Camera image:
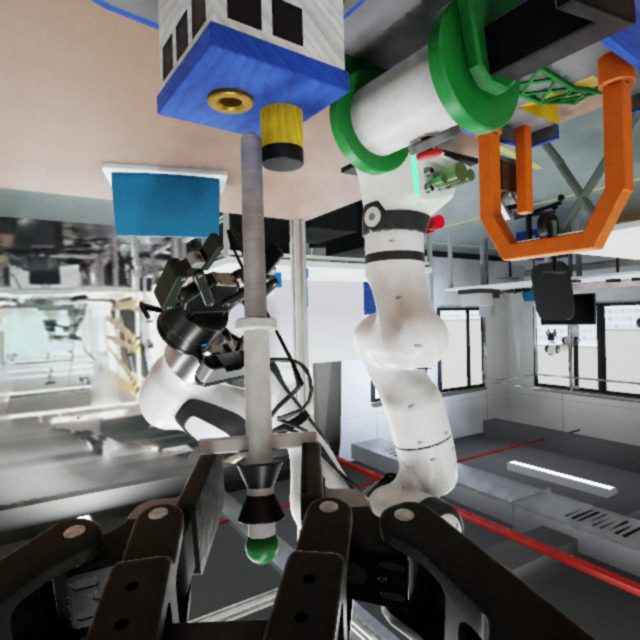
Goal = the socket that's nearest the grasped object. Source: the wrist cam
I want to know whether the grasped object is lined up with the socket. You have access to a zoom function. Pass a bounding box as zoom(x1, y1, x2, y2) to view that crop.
zoom(180, 50, 320, 190)
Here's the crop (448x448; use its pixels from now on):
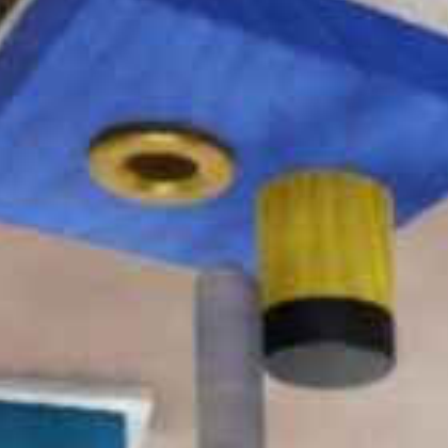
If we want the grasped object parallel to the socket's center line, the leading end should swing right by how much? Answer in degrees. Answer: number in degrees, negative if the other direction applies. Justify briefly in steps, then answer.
Leading end at x=226, y=271
10 mm back along its center line: x=228, y=348
If it were straight, that would be at x=228, y=355
The difference has a component of 0.0 px left
At about 8.49 px/mm, that's 0.0 / 8.49 = 0.0 mm
Its rear end leans asin(0.0 / 10) = 0° that way
Answer: 0
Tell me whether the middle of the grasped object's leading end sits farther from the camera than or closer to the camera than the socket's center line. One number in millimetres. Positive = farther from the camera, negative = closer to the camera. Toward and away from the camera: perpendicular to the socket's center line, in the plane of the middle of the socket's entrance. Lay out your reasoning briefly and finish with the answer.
Leading end at x=226, y=271, socket at x=162, y=173
Gap along the axis ≈ 9.8 mm
Pushed straight in, it lands at x=224, y=190
Its miss has a component of 13.1 px farther from the camera
Scale that way ≈ 3.89 px/mm
Offset = 13.1 / 3.89 = 3.4 mm
Answer: 3.4
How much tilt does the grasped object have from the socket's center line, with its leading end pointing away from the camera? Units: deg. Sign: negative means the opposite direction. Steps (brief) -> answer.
Leading end at x=226, y=271
10 mm back along its center line: x=228, y=348
If it were straight, that would be at x=228, y=355
The difference has a component of 4.9 px closer to the camera
At about 2.91 px/mm, that's 4.9 / 2.91 = 1.7 mm
Its rear end leans asin(1.7 / 10) = 10° that way, so its leading end points farther from the camera
Answer: 10
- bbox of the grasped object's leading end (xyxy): [195, 253, 257, 288]
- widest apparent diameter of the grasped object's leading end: 63 px
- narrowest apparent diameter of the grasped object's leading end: 35 px
